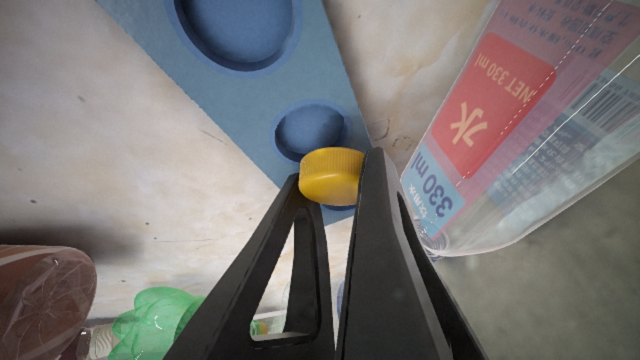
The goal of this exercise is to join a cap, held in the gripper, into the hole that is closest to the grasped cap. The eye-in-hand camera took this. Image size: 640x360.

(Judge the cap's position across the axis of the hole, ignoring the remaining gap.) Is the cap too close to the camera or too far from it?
Too far
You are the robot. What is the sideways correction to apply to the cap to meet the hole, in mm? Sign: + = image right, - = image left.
-6.8 mm
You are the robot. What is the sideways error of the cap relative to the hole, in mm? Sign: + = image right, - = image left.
+6.8 mm
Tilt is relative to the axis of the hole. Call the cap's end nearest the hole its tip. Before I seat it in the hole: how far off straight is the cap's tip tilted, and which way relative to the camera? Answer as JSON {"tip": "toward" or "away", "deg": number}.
{"tip": "toward", "deg": 12}
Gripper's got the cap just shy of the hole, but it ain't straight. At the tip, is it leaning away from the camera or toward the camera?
Toward
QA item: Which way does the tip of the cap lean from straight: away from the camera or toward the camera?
The tip leans 12° toward the camera.
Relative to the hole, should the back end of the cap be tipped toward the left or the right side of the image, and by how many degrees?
Toward the right side, 17 degrees
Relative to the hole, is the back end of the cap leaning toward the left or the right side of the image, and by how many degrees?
Toward the left side, 17 degrees
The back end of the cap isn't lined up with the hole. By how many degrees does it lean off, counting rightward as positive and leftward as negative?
-17°
